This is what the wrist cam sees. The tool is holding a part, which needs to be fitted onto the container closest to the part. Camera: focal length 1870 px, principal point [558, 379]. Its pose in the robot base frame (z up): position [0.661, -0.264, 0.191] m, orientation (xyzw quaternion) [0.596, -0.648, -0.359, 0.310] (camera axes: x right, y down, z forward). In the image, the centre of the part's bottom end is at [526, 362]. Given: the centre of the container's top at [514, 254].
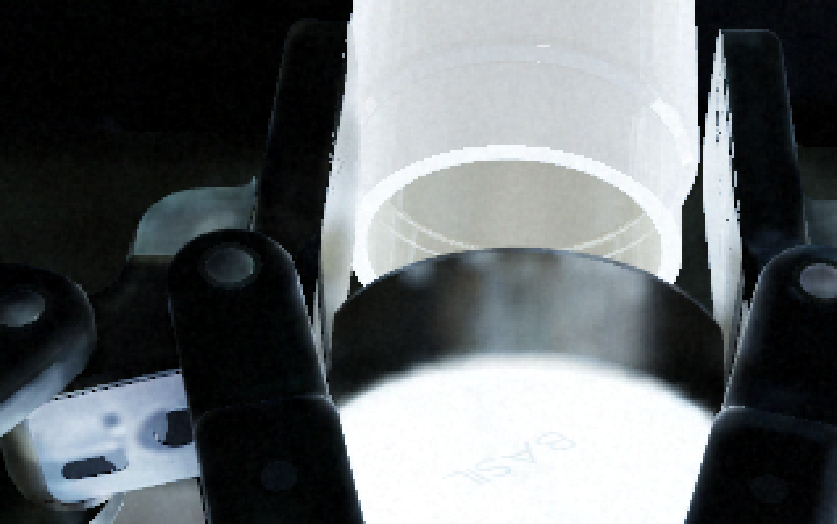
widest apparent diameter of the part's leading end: 411 px
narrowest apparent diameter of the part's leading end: 215 px
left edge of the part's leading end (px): [320, 355]
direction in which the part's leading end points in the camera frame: [0.02, -0.86, 0.52]
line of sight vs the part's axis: 59°
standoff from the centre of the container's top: 18 mm

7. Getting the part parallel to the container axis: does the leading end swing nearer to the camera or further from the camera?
further

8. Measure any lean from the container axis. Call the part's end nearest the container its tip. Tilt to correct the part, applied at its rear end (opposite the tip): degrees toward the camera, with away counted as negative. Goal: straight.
2°

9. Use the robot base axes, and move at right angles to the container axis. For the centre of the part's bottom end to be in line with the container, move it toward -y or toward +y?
+y

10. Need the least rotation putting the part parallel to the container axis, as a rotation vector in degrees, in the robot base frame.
[0, 2, 0]

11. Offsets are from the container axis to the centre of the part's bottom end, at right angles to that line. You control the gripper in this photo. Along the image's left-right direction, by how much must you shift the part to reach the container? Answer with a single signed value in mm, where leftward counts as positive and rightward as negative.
+2 mm

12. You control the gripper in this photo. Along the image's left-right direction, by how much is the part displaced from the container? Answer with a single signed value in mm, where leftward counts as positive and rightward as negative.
-2 mm

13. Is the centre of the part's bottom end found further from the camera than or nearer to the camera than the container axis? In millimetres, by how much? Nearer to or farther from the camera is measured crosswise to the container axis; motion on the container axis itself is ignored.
nearer, 5 mm

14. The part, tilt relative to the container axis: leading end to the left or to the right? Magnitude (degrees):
0°

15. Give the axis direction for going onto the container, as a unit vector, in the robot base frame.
[0.00, 0.00, -1.00]
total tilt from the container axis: 2°
